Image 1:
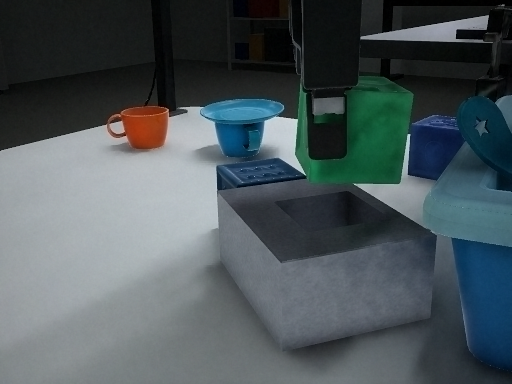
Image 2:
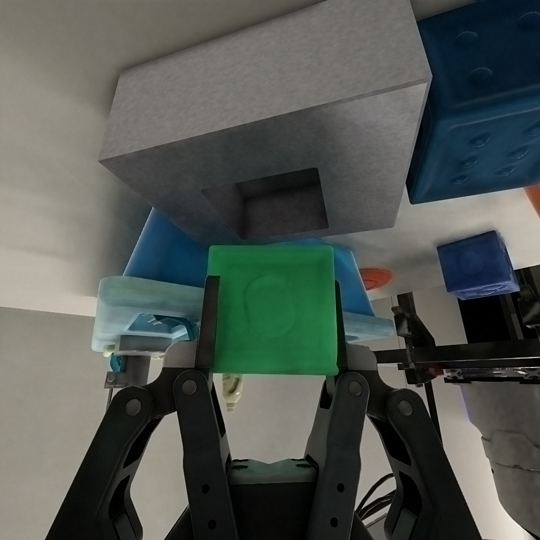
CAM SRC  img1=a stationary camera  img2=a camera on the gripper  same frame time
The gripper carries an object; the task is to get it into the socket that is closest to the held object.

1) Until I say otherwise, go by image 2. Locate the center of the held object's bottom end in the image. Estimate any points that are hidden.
(272, 262)

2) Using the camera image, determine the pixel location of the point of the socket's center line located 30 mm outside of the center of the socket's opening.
(272, 263)

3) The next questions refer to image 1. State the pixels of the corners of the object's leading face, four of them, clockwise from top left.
(294, 155), (374, 157), (401, 185), (309, 183)

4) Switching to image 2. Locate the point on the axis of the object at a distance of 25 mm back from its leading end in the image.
(271, 310)

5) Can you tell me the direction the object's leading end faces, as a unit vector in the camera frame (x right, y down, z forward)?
[0.02, -0.96, 0.28]

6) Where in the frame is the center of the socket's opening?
(271, 211)

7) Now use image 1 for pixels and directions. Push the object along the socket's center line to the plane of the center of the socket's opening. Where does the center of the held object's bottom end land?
(343, 209)

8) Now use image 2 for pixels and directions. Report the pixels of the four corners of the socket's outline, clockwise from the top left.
(199, 189), (317, 166), (329, 228), (242, 240)

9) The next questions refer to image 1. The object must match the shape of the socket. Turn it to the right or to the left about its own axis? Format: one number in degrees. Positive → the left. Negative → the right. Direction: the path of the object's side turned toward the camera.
-14

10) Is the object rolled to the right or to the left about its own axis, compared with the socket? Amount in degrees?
14° left

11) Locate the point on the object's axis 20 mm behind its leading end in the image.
(347, 138)

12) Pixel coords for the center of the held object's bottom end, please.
(344, 169)

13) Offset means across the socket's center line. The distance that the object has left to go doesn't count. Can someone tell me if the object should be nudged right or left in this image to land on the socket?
It should be nudged left.

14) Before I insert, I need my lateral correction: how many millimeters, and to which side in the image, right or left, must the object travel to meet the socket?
9 mm, left

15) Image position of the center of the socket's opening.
(329, 209)

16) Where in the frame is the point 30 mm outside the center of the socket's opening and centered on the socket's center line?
(330, 163)

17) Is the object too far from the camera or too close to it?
Too far from the camera, by 2 mm.

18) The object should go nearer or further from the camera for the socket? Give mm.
Nearer, 2 mm.

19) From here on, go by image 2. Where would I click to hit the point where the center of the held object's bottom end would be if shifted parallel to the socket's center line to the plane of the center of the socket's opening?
(272, 219)

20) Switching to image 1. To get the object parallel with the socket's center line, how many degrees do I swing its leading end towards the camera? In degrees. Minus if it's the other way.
0
